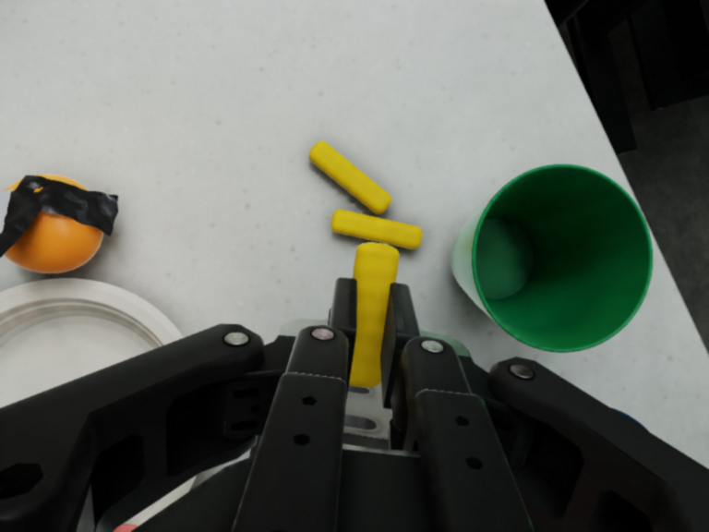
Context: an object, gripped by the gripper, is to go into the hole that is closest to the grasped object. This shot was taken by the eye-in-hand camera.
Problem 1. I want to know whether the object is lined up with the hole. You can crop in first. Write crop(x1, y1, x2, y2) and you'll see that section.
crop(230, 190, 520, 480)
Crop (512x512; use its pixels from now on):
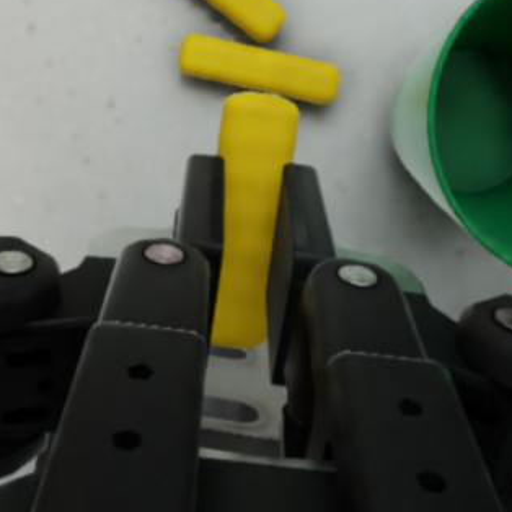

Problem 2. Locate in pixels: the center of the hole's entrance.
x=217, y=408

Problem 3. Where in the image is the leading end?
x=229, y=344

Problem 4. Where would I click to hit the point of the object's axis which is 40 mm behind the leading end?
x=259, y=125

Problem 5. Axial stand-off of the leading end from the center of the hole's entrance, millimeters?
13 mm

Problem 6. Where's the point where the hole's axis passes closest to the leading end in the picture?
x=229, y=339

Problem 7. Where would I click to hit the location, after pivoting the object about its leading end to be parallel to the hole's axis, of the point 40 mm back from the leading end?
x=267, y=126

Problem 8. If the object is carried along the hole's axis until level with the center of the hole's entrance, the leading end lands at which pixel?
x=216, y=415

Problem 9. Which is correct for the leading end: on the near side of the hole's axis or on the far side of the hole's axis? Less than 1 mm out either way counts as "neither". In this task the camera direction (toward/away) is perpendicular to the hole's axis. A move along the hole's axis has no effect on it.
near side

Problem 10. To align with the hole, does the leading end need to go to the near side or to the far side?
far side

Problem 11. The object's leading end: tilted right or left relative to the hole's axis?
right

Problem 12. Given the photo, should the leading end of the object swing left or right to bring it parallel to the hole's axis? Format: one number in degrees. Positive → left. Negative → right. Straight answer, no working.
2

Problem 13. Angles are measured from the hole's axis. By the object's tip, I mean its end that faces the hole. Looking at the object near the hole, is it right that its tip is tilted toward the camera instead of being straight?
No

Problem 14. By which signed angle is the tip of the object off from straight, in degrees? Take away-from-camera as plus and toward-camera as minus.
+4°
